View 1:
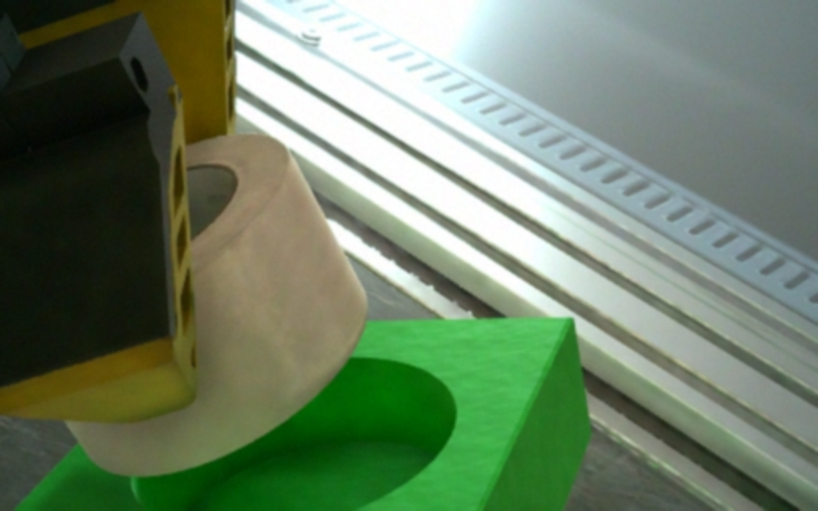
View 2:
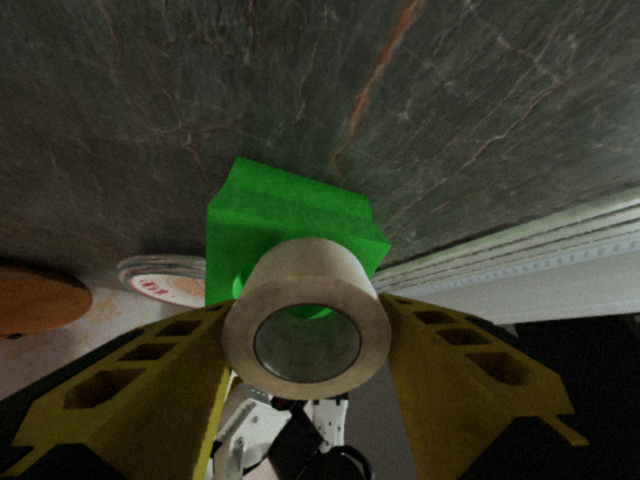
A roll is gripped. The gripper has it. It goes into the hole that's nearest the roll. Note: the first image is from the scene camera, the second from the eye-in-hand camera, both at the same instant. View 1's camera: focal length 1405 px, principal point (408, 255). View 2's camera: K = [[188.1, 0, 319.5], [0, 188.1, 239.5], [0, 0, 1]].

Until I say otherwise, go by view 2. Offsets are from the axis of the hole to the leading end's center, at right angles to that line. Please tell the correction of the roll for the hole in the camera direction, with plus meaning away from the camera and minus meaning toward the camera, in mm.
+13.4 mm

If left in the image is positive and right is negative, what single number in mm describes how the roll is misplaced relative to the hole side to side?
-13.0 mm

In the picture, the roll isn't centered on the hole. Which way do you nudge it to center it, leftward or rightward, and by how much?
Leftward, 13.0 mm

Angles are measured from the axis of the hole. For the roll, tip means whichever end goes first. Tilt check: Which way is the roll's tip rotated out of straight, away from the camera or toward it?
The tip is rotated 13° away from the camera.

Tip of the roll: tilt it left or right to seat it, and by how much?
Left by 6°

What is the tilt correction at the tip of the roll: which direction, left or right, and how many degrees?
Left, 6°

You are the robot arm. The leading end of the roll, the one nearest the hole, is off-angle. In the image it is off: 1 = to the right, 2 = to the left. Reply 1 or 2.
1
